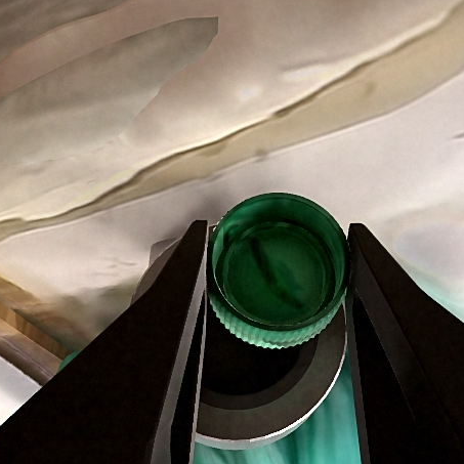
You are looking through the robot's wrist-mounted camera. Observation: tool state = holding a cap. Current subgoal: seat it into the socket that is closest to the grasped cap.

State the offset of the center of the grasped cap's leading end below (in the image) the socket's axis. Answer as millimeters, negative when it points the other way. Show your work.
Leading end at (274, 280), socket at (238, 324)
Gap along the axis ≈ 13.4 mm
Pushed straight in, it lands at (272, 295)
Its miss has a component of 29.6 px up in the image
Scale that way ≈ 4.02 px/mm
Offset = 29.6 / 4.02 = 7.4 mm
Answer: -7.4
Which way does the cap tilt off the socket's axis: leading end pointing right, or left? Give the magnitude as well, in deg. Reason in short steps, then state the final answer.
Leading end at (274, 280)
10 mm back along its center line: (277, 268)
If it were straight, that would be at (277, 268)
The difference has a component of 0.4 px right
At about 4.55 px/mm, that's 0.4 / 4.55 = 0.1 mm
Its tail end leans asin(0.1 / 10) = 1° that way, so its leading end points left
Answer: left, 1°
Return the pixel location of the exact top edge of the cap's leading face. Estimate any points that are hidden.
(275, 217)
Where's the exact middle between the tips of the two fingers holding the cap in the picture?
(277, 241)
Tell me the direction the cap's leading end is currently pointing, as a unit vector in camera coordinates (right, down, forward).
[-0.07, 0.41, 0.91]
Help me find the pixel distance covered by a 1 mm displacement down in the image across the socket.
4.1
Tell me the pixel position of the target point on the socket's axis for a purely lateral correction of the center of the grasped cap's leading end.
(238, 311)
